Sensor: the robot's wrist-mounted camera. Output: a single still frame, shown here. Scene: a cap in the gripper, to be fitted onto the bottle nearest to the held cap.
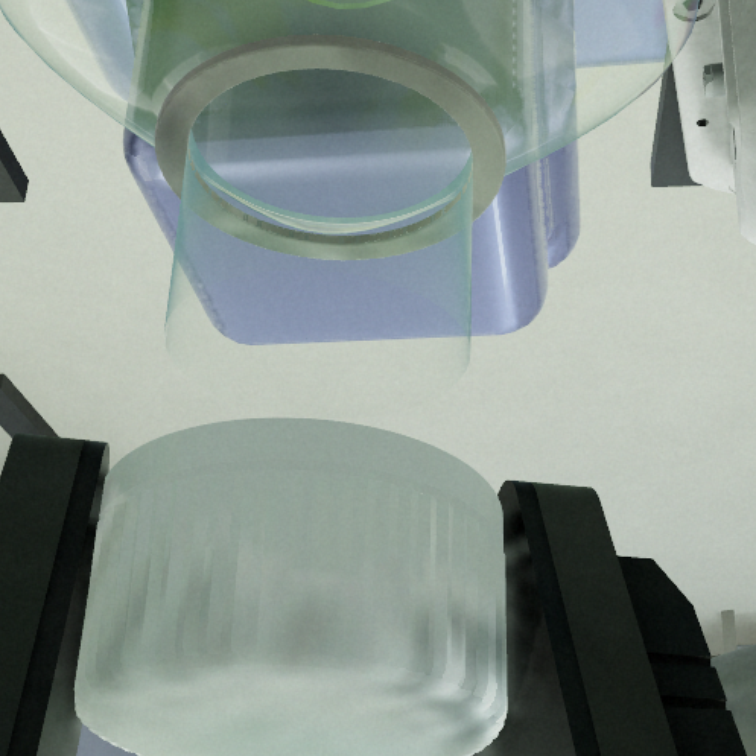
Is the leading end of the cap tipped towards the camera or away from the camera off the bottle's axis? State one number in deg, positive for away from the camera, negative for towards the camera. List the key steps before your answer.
If it were straight, the cap would be seen about 68° from end-on
It's seen about 65° from end-on
Its rear end leans 68 - 65 = 3° towards the camera, so its leading end points away from the camera
Answer: 3
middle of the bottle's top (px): (330, 166)
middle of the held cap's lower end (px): (302, 515)
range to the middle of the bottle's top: 12.3 cm
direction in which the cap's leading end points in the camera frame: [0.02, -0.87, 0.49]
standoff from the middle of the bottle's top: 34.2 mm
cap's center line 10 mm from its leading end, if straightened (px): (294, 636)
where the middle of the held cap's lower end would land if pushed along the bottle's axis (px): (327, 166)
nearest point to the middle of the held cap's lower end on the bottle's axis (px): (306, 515)
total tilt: 4°
